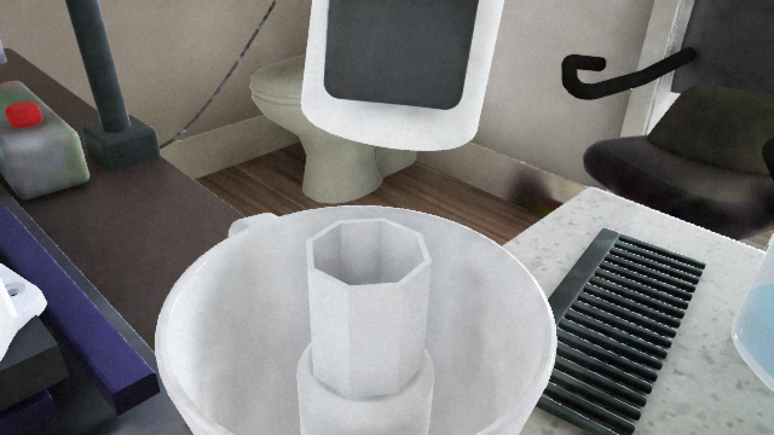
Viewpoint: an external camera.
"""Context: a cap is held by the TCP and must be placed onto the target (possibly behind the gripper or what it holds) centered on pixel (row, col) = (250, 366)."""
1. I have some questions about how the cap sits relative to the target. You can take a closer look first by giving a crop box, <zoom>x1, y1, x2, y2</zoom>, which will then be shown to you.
<zoom>160, 10, 500, 350</zoom>
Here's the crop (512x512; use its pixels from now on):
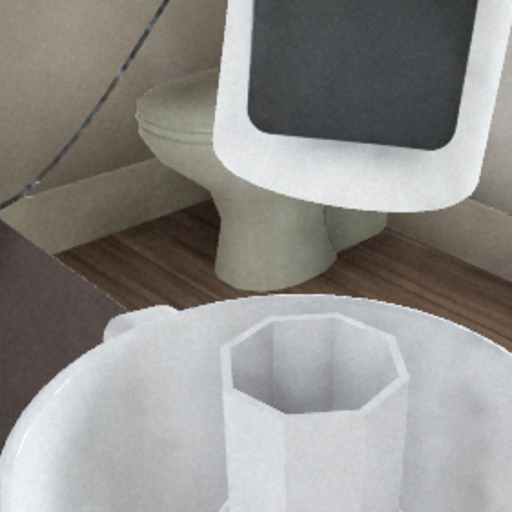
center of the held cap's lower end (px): (343, 172)
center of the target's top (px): (312, 362)
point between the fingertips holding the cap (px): (337, 109)
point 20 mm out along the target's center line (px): (313, 242)
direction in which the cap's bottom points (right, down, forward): [-0.15, 0.90, 0.40]
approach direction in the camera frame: [-0.03, 0.85, 0.52]
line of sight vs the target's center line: 55.0 degrees
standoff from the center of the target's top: 30.4 mm
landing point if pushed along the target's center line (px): (338, 363)
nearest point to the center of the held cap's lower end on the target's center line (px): (314, 171)
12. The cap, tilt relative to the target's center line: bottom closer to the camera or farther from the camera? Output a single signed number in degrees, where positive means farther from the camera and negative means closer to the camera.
-7.6
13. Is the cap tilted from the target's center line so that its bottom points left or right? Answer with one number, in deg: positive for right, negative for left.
-7.1
